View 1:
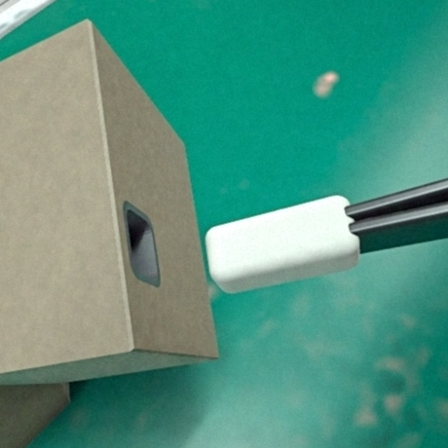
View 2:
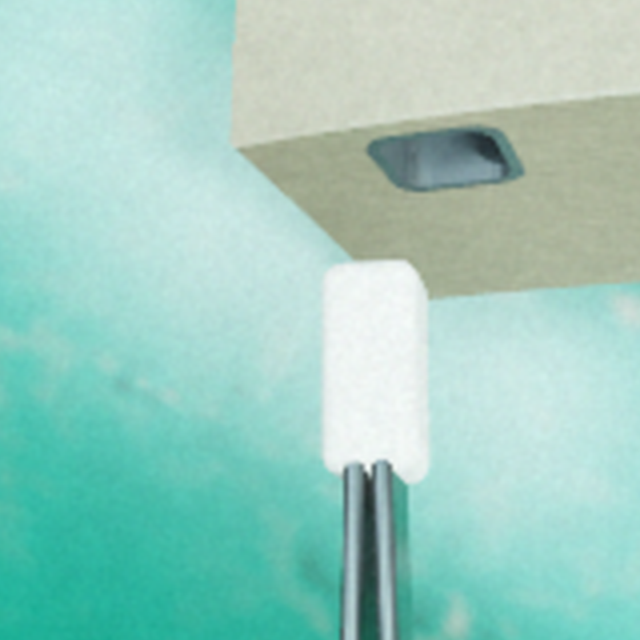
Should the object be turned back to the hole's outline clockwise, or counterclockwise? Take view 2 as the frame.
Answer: counterclockwise
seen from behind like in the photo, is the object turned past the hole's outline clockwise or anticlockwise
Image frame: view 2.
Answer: clockwise
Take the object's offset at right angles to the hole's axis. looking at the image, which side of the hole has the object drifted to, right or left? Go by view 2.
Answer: left
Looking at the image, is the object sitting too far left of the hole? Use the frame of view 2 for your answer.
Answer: Yes
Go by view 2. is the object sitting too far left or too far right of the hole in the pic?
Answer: too far left
